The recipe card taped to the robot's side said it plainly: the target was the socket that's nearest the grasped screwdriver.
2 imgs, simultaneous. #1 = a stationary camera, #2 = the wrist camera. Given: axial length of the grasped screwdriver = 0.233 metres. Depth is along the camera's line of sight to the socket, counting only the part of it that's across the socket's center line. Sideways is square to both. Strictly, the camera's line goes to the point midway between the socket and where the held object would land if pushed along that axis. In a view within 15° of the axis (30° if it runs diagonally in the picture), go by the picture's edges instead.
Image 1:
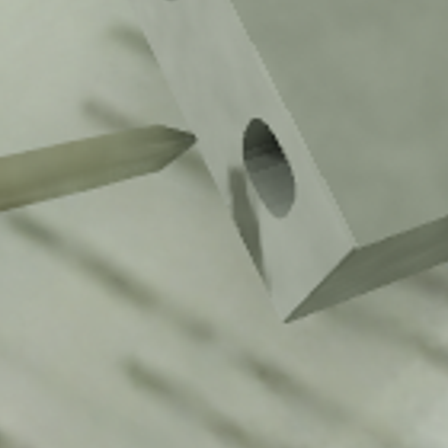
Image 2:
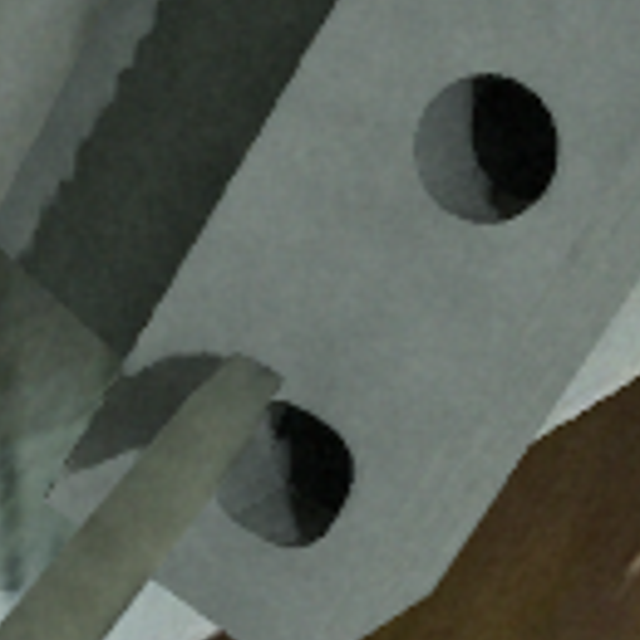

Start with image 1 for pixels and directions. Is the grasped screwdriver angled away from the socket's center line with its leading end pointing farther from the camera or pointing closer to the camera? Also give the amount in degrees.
10° farther
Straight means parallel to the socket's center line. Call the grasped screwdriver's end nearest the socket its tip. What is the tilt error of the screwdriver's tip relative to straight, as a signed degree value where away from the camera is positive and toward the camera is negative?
+10°
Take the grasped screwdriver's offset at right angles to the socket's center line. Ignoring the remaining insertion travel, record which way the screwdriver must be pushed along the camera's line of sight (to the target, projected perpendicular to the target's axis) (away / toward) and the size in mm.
Toward, 6.9 mm
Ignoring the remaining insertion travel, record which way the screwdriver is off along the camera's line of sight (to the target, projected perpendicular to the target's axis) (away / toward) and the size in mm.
Away, 6.9 mm
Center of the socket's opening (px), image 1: (267, 168)
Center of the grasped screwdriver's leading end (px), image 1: (194, 139)
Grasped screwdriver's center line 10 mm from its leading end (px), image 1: (119, 156)
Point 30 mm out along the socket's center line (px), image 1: (11, 254)
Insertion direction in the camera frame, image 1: [0.91, -0.26, 0.31]
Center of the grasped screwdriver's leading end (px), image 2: (261, 368)
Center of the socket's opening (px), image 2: (282, 474)
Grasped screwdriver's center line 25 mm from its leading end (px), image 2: (183, 468)
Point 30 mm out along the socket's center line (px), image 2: (122, 557)
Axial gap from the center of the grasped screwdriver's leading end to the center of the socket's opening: 4.4 mm
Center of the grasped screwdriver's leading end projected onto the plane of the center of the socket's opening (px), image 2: (283, 359)
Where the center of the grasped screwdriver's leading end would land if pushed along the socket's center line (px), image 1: (228, 128)
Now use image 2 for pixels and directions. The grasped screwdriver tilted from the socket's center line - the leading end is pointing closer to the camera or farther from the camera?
Farther
